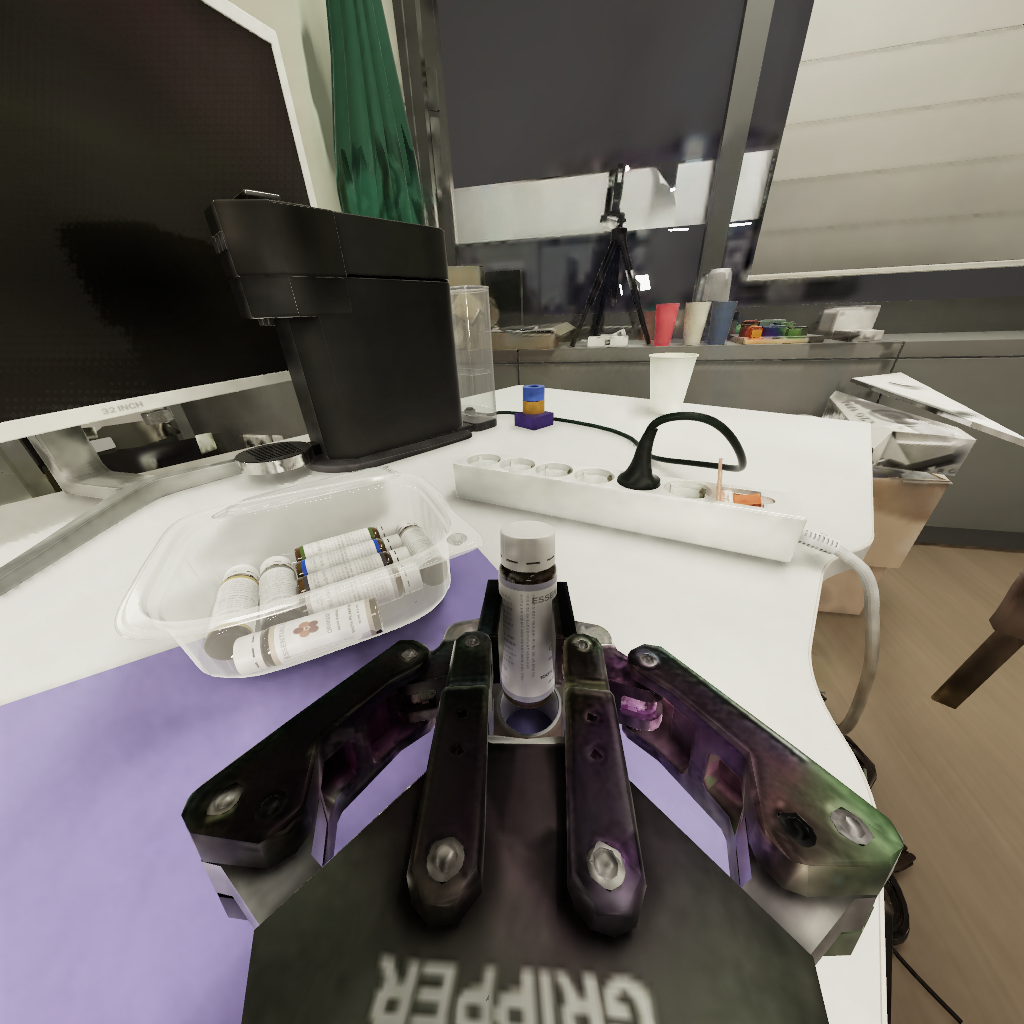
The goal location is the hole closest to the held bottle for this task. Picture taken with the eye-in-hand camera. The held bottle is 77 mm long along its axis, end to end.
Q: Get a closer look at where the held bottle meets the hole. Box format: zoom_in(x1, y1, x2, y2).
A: zoom_in(330, 450, 670, 790)
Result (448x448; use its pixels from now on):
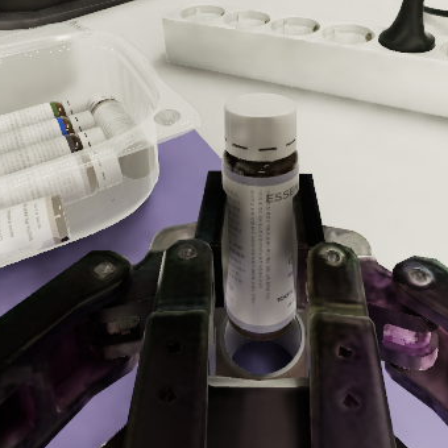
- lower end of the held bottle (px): (260, 314)
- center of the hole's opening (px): (262, 334)
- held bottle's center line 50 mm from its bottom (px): (260, 184)
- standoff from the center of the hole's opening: 8.1 mm
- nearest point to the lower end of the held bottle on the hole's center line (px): (262, 319)
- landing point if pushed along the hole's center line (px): (261, 329)
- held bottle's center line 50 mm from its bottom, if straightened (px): (259, 204)

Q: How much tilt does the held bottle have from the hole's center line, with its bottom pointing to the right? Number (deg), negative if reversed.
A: -1

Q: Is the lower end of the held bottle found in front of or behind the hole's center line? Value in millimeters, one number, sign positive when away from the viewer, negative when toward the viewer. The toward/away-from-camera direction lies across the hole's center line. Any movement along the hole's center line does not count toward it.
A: +1.7

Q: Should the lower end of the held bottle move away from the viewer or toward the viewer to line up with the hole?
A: toward

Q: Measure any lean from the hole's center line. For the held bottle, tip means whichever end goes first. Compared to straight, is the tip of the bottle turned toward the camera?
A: Yes

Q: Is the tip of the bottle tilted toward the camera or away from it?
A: toward
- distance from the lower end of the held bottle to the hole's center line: 1.8 mm
